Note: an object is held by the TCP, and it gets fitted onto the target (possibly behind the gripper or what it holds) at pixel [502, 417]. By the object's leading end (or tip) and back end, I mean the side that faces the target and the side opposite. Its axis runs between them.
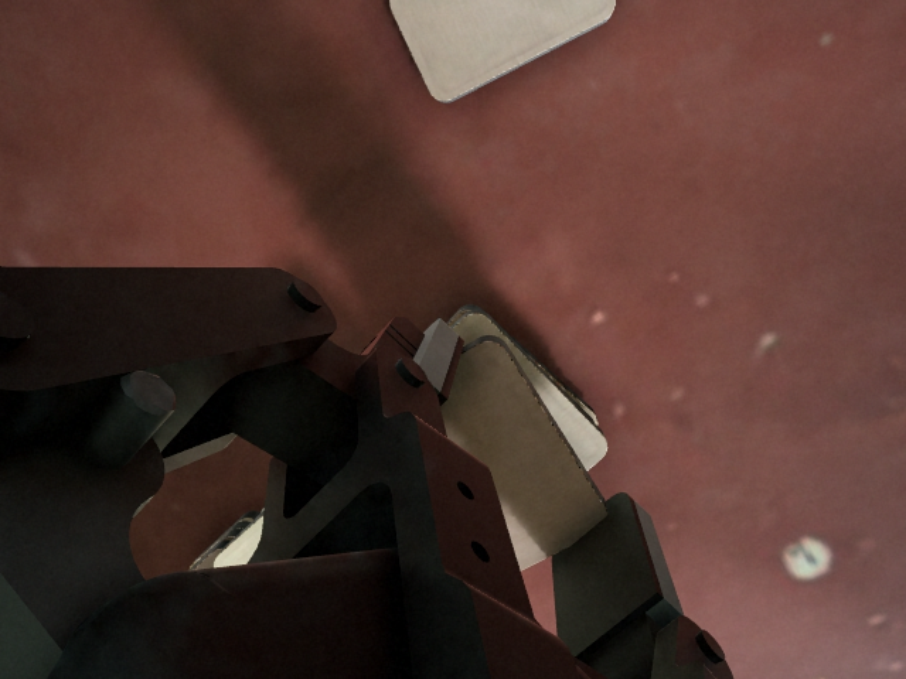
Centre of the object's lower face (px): (497, 454)
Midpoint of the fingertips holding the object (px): (509, 455)
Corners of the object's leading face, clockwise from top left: (379, 394), (496, 327), (613, 512), (498, 569)
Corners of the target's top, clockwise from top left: (389, 386), (476, 304), (616, 448), (527, 523)
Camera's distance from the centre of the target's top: 17.9 cm
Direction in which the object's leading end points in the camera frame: [0.09, -0.27, 0.96]
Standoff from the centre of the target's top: 22 mm
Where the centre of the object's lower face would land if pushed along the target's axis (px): (500, 420)
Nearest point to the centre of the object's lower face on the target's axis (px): (500, 450)
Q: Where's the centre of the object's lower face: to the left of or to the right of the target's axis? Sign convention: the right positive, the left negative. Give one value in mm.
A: 0
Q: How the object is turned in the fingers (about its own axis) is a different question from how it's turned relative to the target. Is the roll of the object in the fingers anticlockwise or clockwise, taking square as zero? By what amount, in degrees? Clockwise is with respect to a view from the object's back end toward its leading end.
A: Clockwise, 14°
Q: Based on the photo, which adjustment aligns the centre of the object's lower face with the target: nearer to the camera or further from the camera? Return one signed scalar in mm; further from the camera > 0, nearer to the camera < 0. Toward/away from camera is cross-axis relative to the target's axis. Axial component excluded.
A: -1
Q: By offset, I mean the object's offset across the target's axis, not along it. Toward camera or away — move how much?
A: 1 mm toward the camera.
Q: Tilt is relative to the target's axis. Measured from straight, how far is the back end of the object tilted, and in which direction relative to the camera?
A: 3°, away from the camera
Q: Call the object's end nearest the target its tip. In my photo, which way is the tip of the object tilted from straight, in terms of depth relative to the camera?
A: Toward the camera
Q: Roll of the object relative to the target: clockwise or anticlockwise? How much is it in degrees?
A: Clockwise, 13°
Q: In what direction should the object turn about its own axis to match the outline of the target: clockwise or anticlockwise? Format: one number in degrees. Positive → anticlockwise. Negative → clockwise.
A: 13
